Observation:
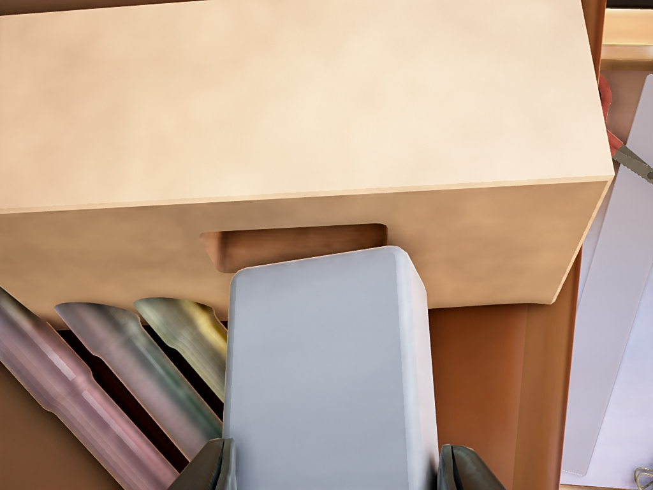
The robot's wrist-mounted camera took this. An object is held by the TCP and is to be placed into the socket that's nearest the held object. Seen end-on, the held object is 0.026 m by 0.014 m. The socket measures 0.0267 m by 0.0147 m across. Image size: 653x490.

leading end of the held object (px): x=329, y=273
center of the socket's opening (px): x=297, y=249
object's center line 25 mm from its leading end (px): x=331, y=447
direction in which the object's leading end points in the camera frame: [-0.01, -0.89, 0.46]
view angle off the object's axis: 65°
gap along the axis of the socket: 3.8 mm
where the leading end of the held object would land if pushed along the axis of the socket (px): x=328, y=250

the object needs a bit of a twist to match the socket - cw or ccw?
cw

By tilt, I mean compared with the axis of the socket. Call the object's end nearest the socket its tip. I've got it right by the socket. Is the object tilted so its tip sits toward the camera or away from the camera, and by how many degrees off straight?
Tip away from the camera, 2°
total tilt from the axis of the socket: 2°
